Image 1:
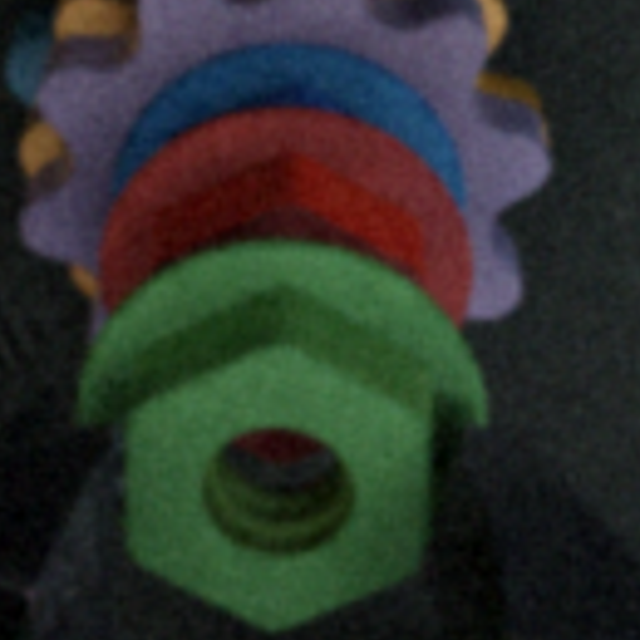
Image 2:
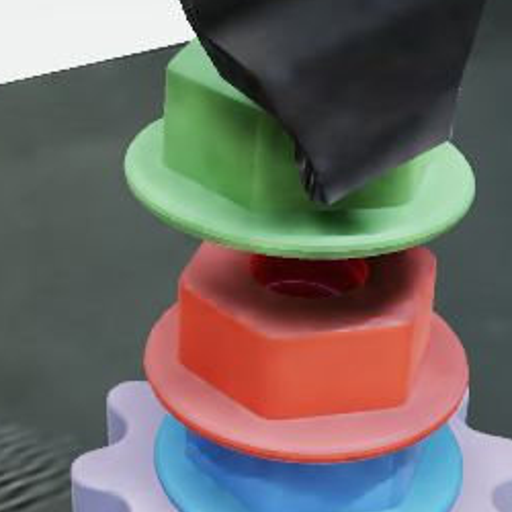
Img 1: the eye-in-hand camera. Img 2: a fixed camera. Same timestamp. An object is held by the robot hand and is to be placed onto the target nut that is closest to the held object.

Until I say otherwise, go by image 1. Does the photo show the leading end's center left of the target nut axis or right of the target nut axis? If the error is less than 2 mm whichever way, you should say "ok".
ok

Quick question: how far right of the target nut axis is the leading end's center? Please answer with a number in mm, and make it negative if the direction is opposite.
0

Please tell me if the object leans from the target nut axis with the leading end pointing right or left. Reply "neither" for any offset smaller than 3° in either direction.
neither

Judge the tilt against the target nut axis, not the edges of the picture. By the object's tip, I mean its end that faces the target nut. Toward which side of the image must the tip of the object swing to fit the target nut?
Left

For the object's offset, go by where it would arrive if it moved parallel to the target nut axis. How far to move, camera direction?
2 mm toward the camera.

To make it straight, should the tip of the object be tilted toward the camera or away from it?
The tip should be tilted 2° toward the camera.

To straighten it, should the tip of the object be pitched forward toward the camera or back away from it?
The tip should be pitched forward toward the camera.
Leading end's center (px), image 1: (281, 415)
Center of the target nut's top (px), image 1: (285, 340)
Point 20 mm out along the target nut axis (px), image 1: (286, 463)
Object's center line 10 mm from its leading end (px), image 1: (278, 475)
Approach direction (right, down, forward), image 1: [-0.05, -0.27, 0.96]
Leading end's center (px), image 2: (295, 181)
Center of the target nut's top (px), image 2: (308, 264)
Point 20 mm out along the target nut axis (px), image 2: (320, 87)
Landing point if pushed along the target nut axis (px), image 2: (291, 264)
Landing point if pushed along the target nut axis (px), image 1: (281, 358)
